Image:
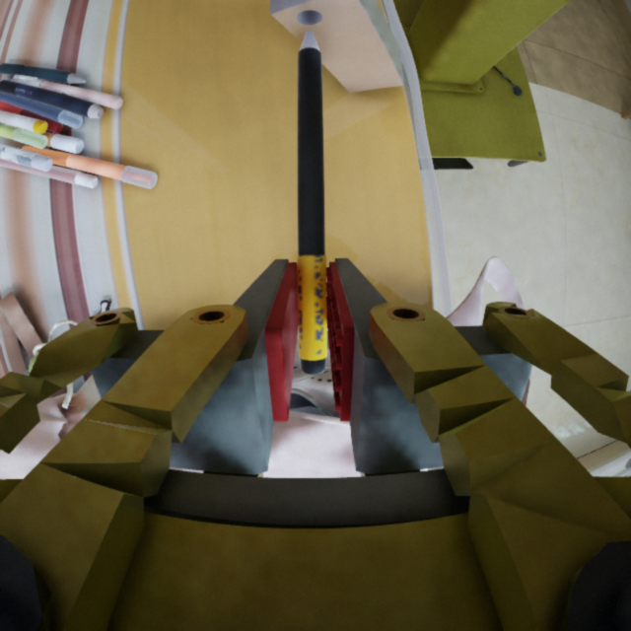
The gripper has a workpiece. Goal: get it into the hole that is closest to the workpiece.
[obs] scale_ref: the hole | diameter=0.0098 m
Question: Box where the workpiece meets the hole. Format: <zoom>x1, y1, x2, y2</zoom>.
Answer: <zoom>260, 0, 370, 110</zoom>
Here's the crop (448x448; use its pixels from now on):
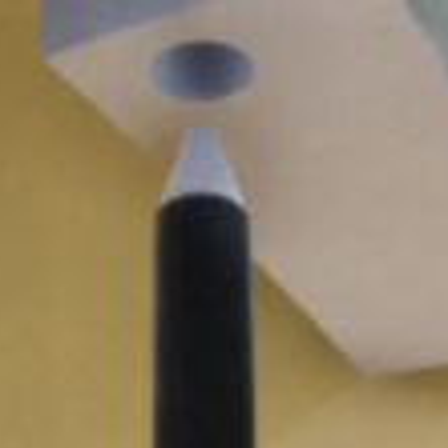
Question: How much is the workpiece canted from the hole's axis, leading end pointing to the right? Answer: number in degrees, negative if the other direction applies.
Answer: 1
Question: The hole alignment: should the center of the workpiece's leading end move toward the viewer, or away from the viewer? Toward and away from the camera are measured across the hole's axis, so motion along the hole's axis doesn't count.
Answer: Toward
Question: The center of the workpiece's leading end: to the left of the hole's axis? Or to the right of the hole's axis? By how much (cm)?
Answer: 0.02 cm left
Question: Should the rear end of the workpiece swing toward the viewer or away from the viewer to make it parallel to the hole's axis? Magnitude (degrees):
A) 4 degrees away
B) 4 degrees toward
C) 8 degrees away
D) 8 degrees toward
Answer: A
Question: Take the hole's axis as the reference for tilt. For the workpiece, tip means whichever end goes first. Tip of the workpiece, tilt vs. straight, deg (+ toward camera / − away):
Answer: -4°
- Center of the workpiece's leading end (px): (201, 124)
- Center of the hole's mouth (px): (201, 71)
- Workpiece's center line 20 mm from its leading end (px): (202, 269)
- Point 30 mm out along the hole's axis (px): (209, 315)
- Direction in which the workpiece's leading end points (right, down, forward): [-0.01, -0.99, -0.15]
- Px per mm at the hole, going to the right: 10.8
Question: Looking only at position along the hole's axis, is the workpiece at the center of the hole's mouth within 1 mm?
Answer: Yes
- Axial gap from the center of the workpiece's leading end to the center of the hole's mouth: 0.07 cm
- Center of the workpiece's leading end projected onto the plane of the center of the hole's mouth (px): (200, 119)
